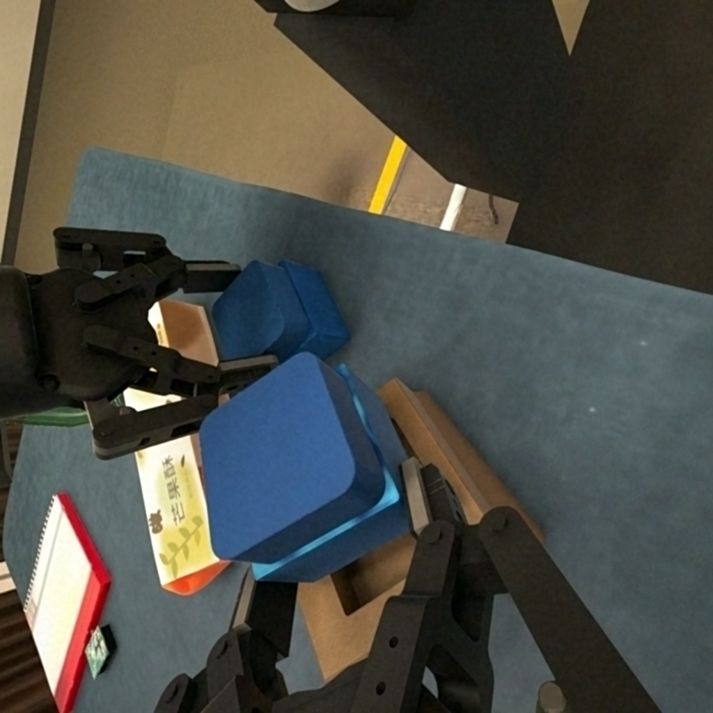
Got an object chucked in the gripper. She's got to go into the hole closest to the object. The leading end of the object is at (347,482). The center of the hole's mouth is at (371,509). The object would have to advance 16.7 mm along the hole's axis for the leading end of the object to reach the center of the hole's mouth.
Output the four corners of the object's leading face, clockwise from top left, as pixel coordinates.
(279,456), (379,394), (436,516), (310,584)
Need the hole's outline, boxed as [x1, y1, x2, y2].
[297, 416, 466, 617]
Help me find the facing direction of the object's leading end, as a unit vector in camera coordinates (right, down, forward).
[0.47, 0.45, 0.76]
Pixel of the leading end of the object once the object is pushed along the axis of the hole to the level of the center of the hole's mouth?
(364,487)
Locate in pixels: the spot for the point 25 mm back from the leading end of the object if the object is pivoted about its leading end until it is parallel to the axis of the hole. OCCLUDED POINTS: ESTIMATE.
(317,473)
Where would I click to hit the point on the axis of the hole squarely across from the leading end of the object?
(354,506)
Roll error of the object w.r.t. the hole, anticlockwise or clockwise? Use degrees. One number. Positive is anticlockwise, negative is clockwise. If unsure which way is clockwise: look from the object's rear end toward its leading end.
-5
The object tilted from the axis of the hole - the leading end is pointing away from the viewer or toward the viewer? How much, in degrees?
0°
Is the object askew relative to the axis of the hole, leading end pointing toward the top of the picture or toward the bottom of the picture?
Down
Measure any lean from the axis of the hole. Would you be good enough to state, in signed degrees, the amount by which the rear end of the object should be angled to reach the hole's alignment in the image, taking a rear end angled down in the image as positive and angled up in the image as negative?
+3°
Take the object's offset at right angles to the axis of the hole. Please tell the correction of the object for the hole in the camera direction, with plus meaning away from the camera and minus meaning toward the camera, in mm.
-6.5 mm
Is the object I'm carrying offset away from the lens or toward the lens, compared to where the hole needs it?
It's offset away from the lens.
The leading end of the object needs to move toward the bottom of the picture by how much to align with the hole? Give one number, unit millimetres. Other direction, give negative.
9.0
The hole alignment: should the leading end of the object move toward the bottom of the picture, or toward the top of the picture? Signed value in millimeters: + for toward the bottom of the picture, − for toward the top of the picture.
9.0
